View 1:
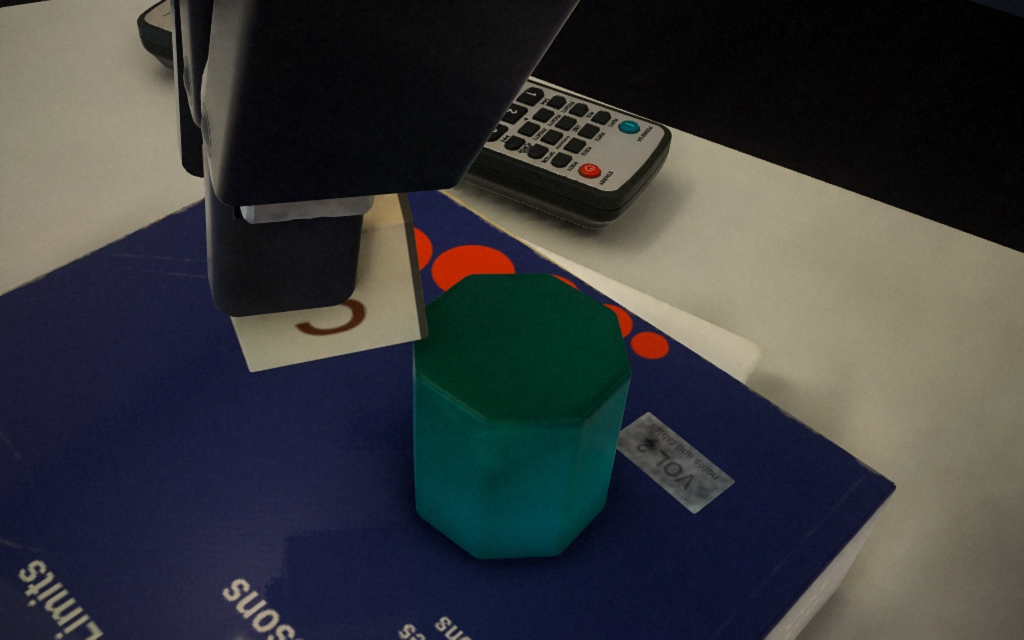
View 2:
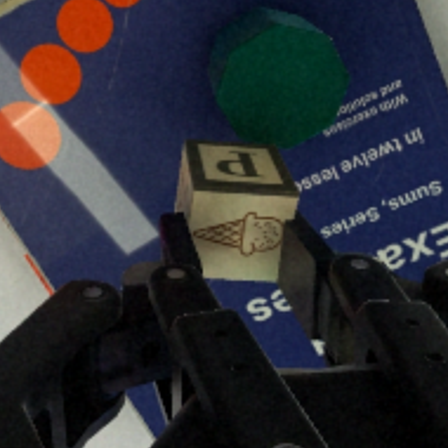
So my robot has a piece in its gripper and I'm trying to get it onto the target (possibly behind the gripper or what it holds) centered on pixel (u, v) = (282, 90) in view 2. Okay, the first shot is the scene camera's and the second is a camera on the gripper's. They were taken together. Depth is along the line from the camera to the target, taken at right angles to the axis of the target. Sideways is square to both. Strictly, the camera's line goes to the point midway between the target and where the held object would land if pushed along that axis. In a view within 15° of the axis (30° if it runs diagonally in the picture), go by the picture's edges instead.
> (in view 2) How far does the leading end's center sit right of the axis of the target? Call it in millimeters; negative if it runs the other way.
-27.5
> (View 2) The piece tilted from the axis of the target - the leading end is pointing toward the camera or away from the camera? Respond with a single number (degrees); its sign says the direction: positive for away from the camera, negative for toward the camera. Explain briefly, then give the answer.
If it were straight, the piece would be seen about 25° from end-on
It's seen about 32° from end-on
Its back end leans 32 - 25 = 7° away from the camera, so its leading end points toward the camera
Final answer: -7
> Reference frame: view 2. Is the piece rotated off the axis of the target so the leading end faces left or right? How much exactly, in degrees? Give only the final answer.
left, 1°
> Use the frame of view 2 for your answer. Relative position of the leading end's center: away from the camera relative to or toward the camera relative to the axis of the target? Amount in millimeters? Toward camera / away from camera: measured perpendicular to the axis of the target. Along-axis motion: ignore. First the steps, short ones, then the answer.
View 2: leading end at (222, 183), target at (282, 90)
View 1: leading end at (330, 296), target at (520, 341)
Let g be the gap along the axis, d the offset away from view 2's camera, and s the offset to the right in view 2
s ≈ -27.5 mm
In view 2 it looks 14.9 mm out along the axis: 0.32 g + 0.92 d + 0.22 s = 14.9
In view 1 it looks 5.1 mm out along the axis: 0.72 g - 0.49 d - 0.49 s = 5.1
Solving: g = 3.1 mm, d = 21.7 mm
Final answer: away, 21.7 mm
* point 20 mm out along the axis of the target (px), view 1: (528, 254)
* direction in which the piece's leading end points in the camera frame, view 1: [0.03, 0.65, 0.76]
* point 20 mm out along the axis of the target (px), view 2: (295, 109)
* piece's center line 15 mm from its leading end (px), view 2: (230, 209)
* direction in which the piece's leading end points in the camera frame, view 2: [-0.02, -0.45, 0.89]
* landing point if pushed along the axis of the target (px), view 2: (222, 180)
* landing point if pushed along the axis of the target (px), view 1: (331, 308)
